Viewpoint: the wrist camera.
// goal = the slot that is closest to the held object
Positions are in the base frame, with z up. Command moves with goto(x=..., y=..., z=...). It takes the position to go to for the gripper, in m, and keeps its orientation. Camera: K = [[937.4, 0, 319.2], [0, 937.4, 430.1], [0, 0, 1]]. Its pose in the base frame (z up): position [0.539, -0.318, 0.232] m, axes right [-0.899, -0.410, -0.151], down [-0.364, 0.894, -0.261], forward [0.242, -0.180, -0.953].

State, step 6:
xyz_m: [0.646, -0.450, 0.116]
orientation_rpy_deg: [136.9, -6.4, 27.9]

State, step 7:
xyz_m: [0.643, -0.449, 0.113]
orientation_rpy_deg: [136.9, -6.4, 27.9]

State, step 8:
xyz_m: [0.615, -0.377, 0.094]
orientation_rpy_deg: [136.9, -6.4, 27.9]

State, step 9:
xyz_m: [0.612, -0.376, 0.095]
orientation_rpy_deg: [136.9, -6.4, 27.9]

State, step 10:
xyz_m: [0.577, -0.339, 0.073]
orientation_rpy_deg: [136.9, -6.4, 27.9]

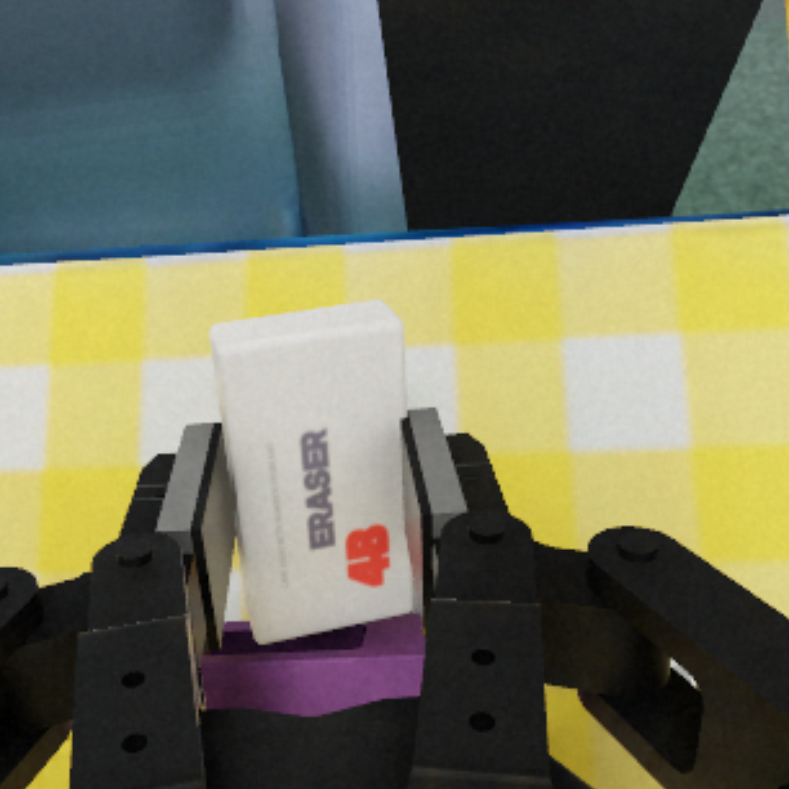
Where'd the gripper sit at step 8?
[0.615, -0.377, 0.094]
